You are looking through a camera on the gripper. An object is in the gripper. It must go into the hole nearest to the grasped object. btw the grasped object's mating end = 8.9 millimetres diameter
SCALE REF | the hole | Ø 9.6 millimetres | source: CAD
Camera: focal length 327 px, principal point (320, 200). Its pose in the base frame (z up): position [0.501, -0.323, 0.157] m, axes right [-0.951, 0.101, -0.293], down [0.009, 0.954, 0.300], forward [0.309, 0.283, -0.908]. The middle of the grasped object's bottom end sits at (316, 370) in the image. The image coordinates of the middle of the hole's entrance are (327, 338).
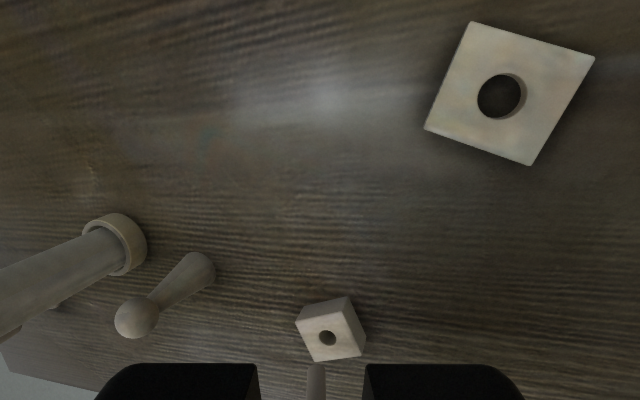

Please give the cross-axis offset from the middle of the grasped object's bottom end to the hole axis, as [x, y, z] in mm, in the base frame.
[0.9, 0.2, 0.0]
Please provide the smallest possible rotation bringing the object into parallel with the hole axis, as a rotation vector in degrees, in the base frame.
[3, 16, 0]
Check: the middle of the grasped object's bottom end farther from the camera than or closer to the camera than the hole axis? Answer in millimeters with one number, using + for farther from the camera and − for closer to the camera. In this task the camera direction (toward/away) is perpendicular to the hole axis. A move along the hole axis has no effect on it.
-1
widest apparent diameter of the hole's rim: 18 px
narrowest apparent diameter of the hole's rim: 14 px
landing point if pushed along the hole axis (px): (328, 338)
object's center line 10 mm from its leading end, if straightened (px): (309, 387)
